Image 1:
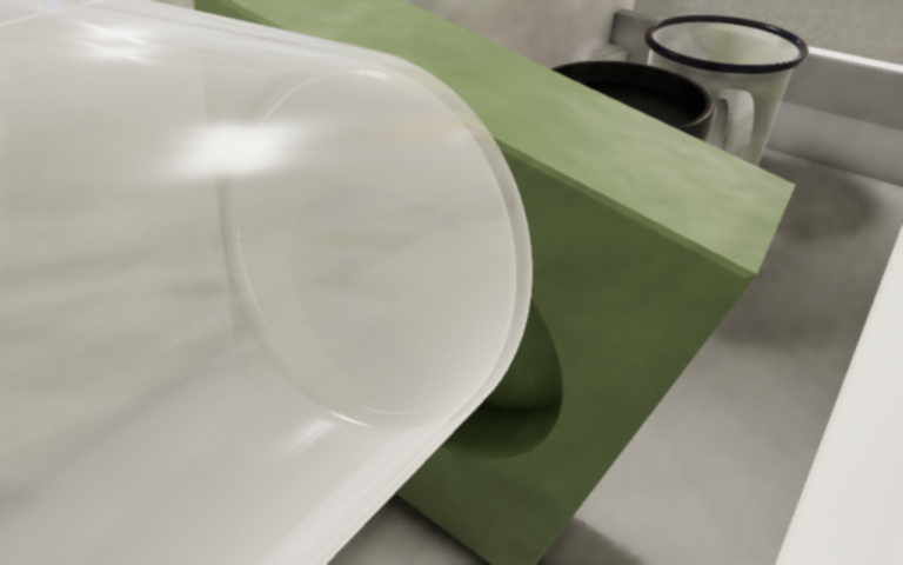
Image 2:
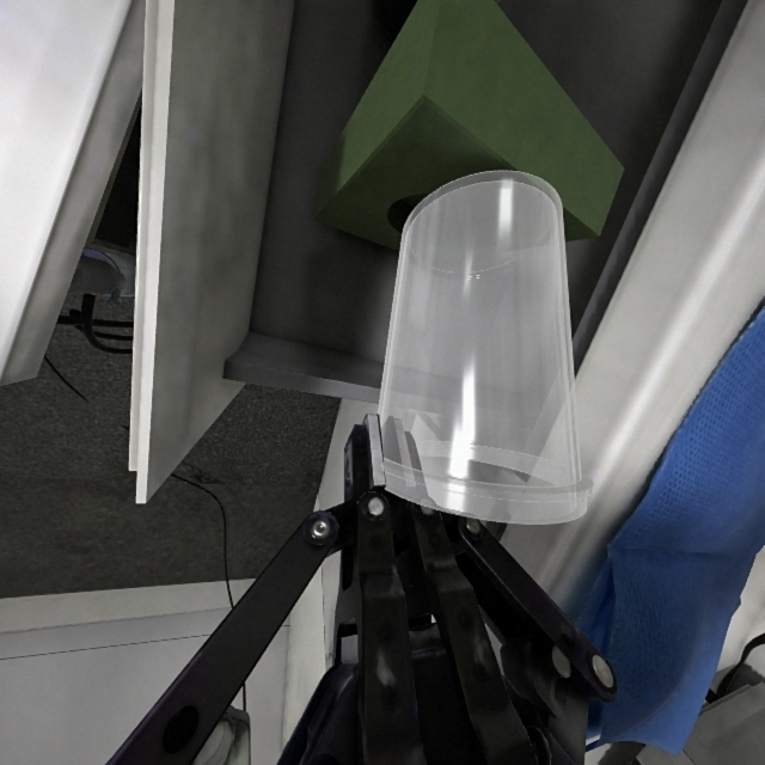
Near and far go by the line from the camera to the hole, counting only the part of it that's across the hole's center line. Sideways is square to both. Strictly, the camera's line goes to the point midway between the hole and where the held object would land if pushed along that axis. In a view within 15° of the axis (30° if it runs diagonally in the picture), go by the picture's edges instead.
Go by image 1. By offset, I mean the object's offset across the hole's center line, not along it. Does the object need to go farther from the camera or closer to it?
Farther from the camera, by 28.1 mm.
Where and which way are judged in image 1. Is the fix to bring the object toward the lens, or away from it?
Away from the lens, 28.1 mm.
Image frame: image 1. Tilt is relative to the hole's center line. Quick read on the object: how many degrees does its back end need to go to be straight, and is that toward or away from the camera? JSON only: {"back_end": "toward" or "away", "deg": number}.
{"back_end": "away", "deg": 16}
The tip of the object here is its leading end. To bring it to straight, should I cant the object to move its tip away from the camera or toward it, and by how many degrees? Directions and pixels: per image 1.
Tip toward the camera, 16°
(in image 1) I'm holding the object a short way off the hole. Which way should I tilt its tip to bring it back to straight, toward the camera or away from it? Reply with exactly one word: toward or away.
toward
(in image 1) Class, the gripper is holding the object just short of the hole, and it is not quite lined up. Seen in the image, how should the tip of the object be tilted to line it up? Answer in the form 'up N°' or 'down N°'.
up 12°
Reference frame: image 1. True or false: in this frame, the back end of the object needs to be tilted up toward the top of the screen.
False
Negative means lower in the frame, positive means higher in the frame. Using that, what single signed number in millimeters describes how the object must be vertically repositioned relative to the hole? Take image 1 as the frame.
-22.5 mm
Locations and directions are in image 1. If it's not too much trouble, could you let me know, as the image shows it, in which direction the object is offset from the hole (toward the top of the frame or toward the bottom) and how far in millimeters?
Toward the top of the frame, 22.5 mm
